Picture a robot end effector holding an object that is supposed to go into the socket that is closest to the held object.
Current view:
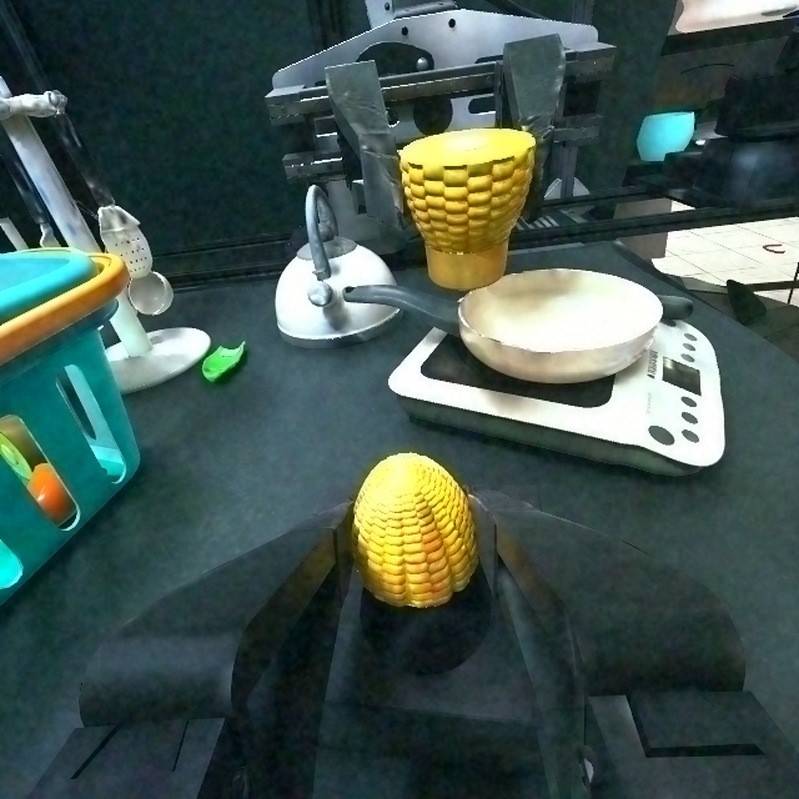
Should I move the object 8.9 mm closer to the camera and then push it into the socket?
Yes. It's already straight, so go ahead.
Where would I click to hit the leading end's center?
[416, 548]
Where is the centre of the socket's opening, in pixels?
[424, 601]
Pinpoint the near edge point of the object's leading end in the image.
[425, 610]
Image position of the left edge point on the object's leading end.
[354, 558]
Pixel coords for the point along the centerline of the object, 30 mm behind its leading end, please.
[405, 486]
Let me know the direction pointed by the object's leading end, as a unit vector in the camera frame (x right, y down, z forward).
[0.12, 0.79, 0.61]
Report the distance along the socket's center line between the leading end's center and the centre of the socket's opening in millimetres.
15.8 mm
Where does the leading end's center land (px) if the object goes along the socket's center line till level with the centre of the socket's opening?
[420, 575]
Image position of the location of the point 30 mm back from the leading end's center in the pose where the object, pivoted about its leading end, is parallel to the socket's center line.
[405, 484]
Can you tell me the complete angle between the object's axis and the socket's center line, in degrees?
1.6°
